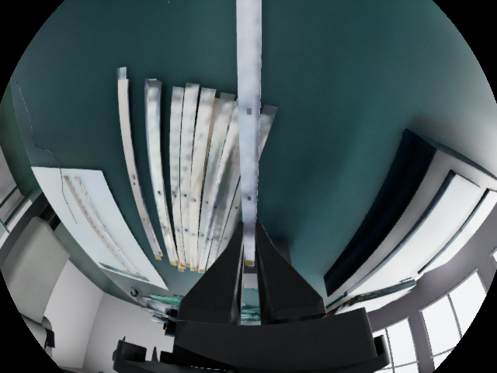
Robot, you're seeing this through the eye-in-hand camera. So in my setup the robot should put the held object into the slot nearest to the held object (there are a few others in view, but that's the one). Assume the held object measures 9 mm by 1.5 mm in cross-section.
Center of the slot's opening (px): (253, 267)
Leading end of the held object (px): (249, 265)
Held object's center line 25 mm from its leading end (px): (249, 253)
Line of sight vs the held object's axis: 24°
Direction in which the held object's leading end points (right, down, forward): [0.00, 0.76, 0.65]
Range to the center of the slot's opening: 18.5 cm
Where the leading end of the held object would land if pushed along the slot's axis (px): (249, 267)
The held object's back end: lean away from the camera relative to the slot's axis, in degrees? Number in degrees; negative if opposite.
-3
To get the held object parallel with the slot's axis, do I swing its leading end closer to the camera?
Yes
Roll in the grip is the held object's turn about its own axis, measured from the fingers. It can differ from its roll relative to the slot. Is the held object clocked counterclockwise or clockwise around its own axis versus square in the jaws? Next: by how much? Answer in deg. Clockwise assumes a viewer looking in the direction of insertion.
Unclear from this view: probably between 30° clockwise and 1° counterclockwise. A closer look or another angle would help.
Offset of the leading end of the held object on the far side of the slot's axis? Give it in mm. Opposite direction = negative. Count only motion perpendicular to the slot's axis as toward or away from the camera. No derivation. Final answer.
0.1
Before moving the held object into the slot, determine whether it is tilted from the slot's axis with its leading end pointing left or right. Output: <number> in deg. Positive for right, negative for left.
0
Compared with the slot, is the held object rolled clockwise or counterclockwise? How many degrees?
Hard to tell from this view: probably between 19° clockwise and 12° counterclockwise. I'd look again from closer, or from another side.
